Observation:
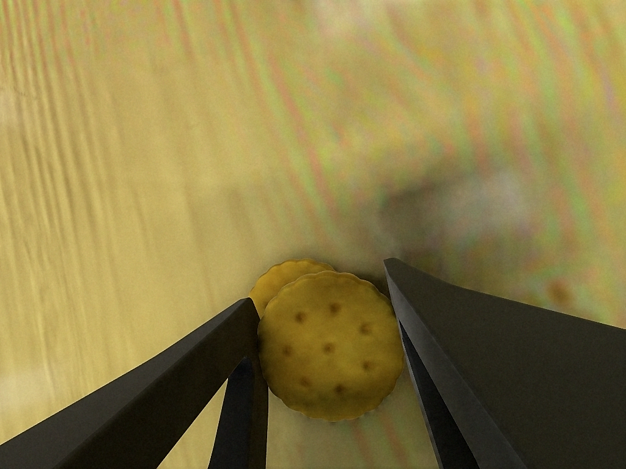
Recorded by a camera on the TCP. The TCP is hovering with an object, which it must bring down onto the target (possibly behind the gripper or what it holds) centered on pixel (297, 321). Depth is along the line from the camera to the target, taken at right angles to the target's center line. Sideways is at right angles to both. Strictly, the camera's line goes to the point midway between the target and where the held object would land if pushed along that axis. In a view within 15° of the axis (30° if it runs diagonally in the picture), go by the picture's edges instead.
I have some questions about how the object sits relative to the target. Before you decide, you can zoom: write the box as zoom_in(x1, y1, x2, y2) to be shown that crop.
zoom_in(220, 129, 560, 469)
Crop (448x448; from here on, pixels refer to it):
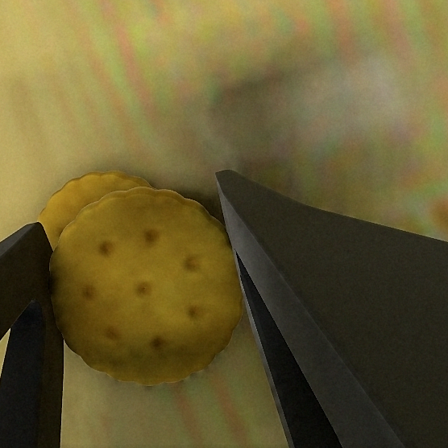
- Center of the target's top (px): (102, 253)
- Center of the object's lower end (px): (145, 279)
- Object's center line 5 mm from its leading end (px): (144, 288)
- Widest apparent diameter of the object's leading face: 190 px
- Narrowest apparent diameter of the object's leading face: 183 px
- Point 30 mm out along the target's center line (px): (29, 286)
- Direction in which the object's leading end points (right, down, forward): [0.09, -0.03, 1.00]
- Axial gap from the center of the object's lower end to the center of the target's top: 10 mm
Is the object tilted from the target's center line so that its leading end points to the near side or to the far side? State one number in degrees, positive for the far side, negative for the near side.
+10
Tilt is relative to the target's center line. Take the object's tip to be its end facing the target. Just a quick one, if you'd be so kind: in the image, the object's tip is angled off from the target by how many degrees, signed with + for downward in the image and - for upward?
-11°
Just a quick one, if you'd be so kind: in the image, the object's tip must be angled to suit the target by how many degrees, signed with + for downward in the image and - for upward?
+11°
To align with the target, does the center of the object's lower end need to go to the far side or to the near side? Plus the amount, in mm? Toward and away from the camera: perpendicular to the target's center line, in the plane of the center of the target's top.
Far side, 9 mm
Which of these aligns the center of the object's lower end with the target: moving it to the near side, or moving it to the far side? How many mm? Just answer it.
Far side, 9 mm
